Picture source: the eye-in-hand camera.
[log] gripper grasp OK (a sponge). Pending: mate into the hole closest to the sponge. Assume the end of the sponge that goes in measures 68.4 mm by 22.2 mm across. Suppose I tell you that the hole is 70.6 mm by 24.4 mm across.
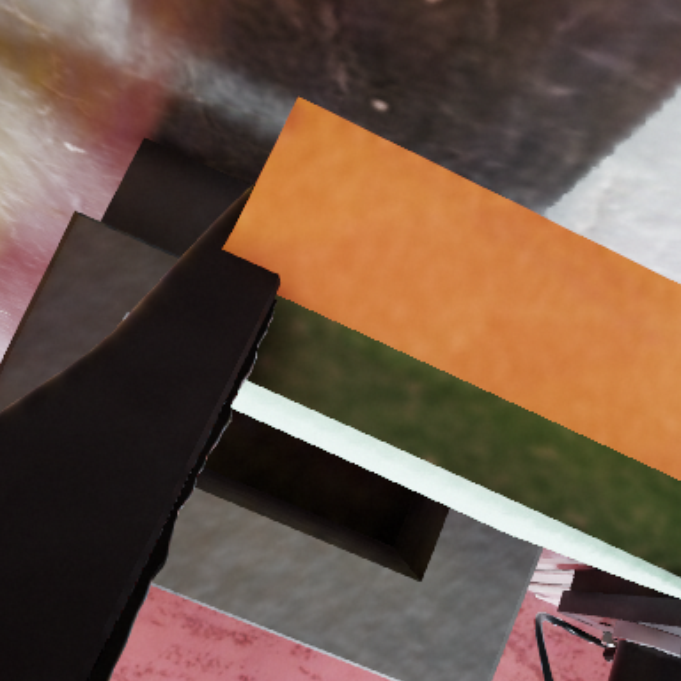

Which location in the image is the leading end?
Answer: (365, 401)

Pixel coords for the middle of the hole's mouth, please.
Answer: (274, 448)

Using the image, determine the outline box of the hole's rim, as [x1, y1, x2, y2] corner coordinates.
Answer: [65, 311, 470, 582]

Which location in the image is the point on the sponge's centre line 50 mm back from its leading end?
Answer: (431, 402)

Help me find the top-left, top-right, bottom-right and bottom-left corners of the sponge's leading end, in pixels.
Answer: (219, 267), (552, 420), (508, 533), (163, 381)

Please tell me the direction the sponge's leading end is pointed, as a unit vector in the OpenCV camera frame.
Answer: [-0.23, 0.17, 0.96]

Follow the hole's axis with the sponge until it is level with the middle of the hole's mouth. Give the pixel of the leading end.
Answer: (359, 398)

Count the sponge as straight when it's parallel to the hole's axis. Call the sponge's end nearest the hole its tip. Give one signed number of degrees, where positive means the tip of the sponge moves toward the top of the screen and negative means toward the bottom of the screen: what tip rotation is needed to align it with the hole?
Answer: 4

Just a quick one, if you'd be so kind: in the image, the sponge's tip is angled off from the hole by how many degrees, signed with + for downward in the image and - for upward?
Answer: +4°

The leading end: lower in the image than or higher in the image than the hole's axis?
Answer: higher

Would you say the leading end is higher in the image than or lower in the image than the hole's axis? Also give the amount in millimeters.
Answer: higher, 8.9 mm

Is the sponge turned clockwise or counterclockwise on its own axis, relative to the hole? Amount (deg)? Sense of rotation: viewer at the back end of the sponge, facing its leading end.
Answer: clockwise, 1°
